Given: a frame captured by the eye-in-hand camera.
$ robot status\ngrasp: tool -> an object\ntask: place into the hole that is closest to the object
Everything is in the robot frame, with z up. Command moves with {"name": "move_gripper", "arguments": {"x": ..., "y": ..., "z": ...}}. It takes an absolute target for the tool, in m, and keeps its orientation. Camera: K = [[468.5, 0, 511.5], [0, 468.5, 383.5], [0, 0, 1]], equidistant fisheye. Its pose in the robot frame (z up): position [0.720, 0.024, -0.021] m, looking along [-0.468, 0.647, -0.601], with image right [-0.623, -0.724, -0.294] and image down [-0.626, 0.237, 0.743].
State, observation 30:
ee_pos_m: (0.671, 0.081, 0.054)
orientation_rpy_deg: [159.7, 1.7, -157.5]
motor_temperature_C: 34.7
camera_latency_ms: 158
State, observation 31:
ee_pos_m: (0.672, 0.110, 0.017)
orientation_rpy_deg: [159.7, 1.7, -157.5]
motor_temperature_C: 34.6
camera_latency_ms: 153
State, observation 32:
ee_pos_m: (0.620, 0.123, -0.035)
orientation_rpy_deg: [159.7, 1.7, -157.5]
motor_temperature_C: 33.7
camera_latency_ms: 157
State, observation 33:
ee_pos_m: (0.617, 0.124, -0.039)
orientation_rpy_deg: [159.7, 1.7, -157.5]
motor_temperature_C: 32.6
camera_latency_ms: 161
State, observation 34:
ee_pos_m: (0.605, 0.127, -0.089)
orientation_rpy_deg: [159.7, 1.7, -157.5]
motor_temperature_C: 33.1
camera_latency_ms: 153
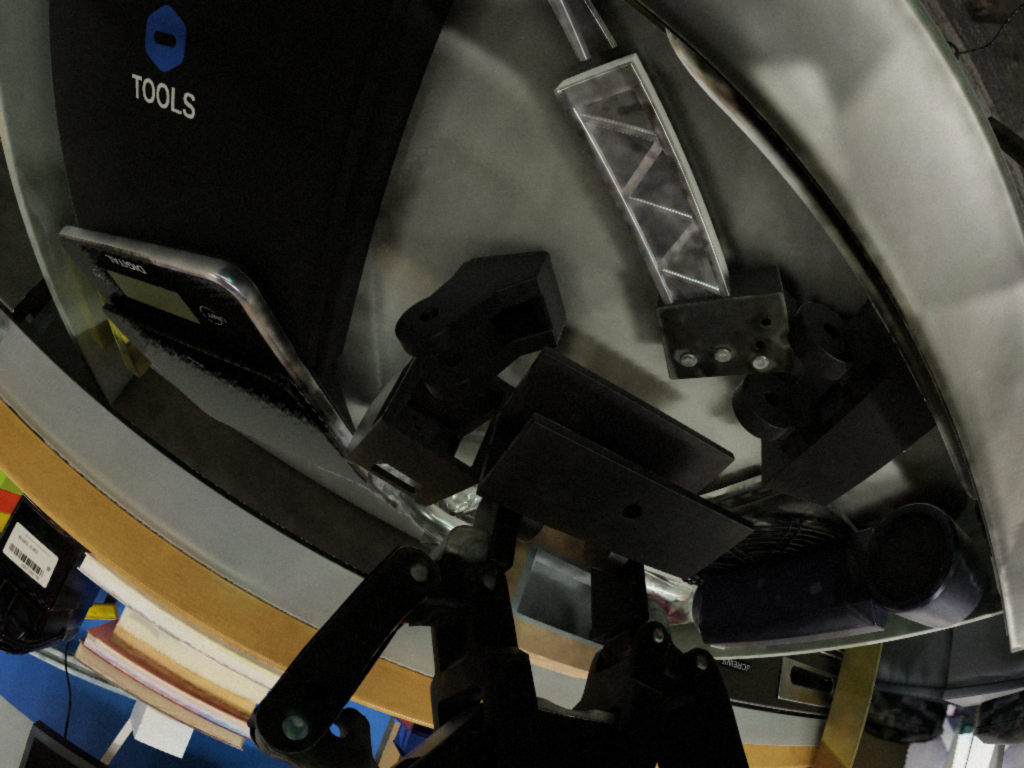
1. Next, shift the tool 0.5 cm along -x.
{"name": "move_gripper", "arguments": {"x": 0.600, "y": 0.127, "z": -0.089}}
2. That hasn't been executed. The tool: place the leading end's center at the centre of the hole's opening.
{"name": "move_gripper", "arguments": {"x": 0.581, "y": 0.129, "z": -0.075}}
